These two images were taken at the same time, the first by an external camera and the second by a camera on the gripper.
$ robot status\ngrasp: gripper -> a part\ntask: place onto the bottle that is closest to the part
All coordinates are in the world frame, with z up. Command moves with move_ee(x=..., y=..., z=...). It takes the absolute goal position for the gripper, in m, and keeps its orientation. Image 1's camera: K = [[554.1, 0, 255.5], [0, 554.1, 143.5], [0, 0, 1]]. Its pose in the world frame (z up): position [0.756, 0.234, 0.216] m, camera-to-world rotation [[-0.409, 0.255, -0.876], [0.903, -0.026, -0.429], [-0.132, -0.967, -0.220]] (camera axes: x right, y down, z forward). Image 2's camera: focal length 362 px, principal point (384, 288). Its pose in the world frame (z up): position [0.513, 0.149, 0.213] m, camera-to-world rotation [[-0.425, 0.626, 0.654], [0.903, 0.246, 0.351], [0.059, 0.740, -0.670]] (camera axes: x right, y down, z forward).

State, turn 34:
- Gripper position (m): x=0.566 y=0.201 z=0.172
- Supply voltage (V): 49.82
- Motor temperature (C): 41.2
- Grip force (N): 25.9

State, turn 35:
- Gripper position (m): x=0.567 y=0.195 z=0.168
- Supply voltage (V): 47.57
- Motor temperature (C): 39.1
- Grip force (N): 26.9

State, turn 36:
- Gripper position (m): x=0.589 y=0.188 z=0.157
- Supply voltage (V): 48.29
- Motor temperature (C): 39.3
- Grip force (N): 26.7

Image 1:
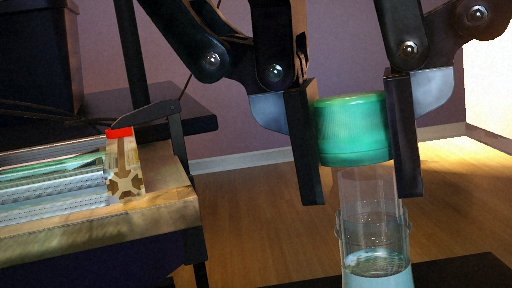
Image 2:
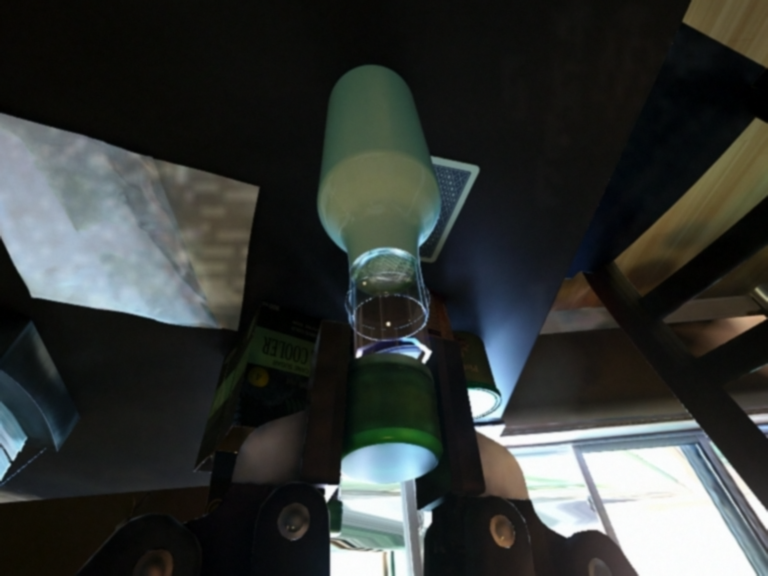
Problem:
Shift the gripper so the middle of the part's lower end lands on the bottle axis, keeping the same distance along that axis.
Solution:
move_ee(x=0.586, y=0.190, z=0.157)
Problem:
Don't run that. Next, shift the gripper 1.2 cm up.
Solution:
move_ee(x=0.589, y=0.188, z=0.169)
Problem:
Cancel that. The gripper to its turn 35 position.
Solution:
move_ee(x=0.567, y=0.195, z=0.168)
